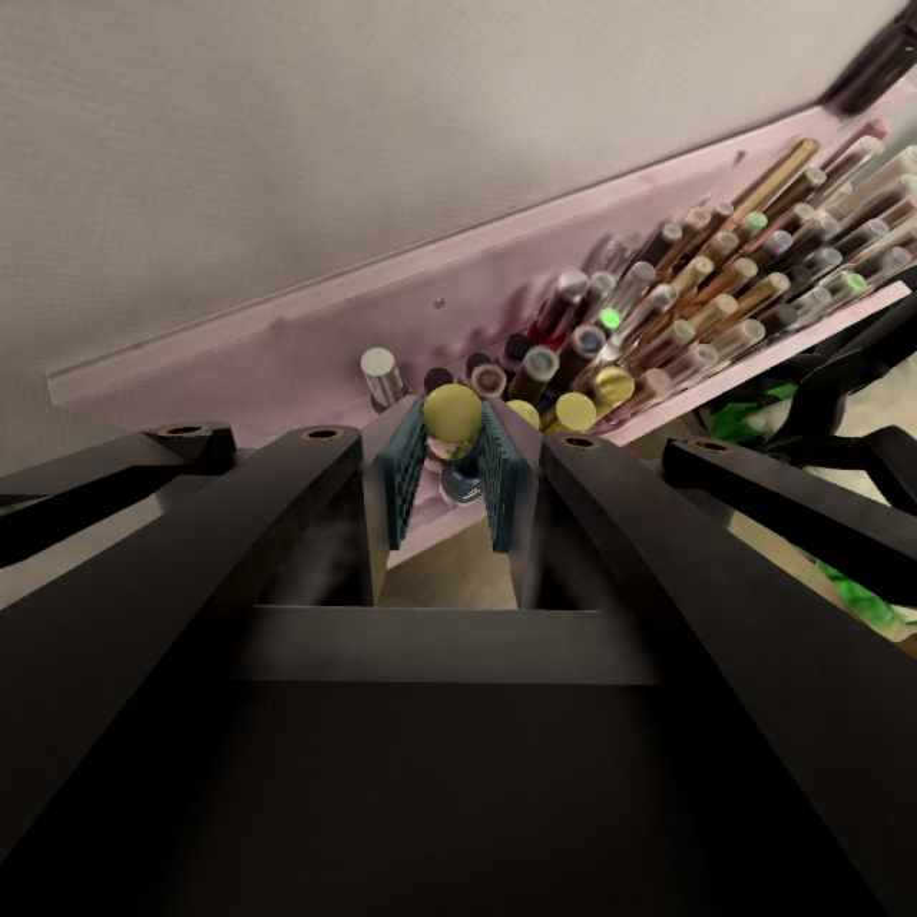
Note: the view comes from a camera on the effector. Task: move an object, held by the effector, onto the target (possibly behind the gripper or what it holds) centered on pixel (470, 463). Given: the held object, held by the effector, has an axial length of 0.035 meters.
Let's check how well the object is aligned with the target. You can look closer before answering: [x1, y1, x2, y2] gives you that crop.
[410, 390, 560, 540]
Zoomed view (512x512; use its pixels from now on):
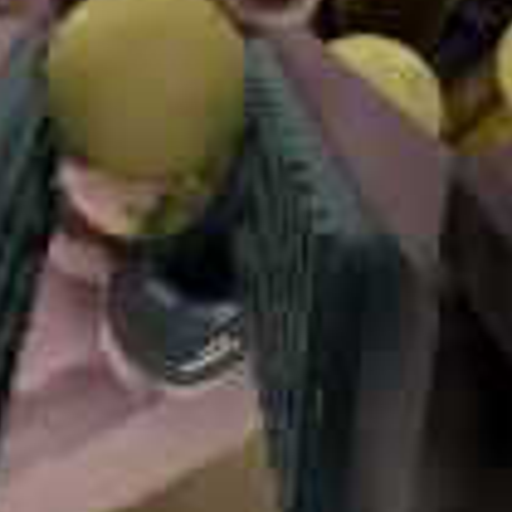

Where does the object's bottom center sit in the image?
(143, 161)

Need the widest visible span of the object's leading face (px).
160 px

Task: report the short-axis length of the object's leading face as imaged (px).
155 px

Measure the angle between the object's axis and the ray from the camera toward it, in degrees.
13.4°

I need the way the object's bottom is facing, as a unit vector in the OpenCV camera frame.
[-0.04, 0.16, 0.99]

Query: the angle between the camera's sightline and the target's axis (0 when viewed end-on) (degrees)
14.1°

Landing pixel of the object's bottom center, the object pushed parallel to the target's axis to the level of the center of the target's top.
(141, 174)

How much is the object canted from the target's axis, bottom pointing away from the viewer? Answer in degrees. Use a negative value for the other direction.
+4.9

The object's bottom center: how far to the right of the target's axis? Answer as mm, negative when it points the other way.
-11

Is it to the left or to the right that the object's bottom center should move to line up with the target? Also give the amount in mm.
Right, 11 mm

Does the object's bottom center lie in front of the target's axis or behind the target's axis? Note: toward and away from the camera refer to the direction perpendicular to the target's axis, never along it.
Behind

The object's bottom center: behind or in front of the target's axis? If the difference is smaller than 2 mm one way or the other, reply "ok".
Behind
